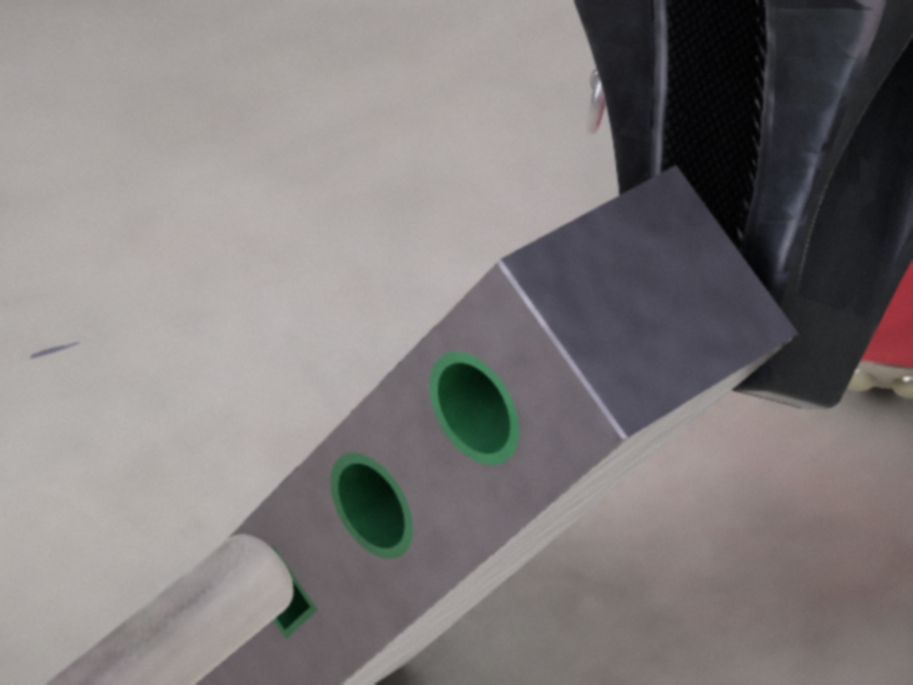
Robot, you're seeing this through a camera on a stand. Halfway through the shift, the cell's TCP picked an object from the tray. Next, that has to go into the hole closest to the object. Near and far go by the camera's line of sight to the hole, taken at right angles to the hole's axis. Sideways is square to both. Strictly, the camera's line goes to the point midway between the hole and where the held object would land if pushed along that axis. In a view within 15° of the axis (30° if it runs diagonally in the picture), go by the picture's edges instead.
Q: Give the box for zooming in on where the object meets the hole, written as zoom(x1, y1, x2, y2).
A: zoom(60, 255, 490, 685)
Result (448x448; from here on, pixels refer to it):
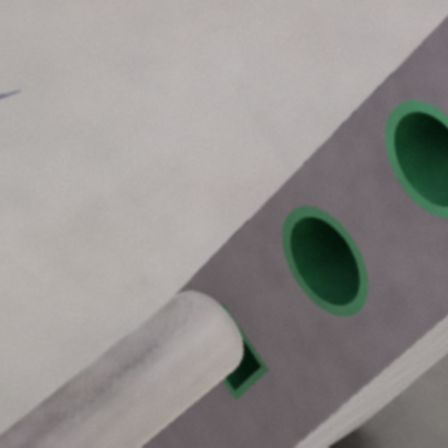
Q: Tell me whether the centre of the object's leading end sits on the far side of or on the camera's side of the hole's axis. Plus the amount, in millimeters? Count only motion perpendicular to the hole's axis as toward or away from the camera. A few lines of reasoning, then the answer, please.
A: Leading end at (216, 322), hole at (324, 261)
Gap along the axis ≈ 25.9 mm
Pushed straight in, it lands at (336, 252)
Its miss has a component of 14.7 px towards the camera
Scale that way ≈ 3.69 px/mm
Offset = 14.7 / 3.69 = 4.0 mm
Answer: Camera's side, 4.0 mm
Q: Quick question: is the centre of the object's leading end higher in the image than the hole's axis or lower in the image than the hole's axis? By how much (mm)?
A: Higher, 0.2 mm
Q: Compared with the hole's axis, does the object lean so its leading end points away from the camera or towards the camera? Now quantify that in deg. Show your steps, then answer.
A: If it were straight, the object would be seen about 57° from end-on
It's seen about 64° from end-on
Its tail end leans 64 - 57 = 7° away from the camera, so its leading end points towards the camera
Answer: Towards, 7°
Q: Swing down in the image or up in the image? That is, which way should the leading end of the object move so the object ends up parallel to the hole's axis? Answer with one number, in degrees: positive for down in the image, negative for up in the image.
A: 8
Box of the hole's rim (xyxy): [290, 217, 359, 305]
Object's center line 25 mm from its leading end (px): (98, 418)
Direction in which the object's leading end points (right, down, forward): [0.67, -0.53, 0.53]
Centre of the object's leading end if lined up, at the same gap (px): (205, 331)
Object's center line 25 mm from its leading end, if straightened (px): (93, 395)
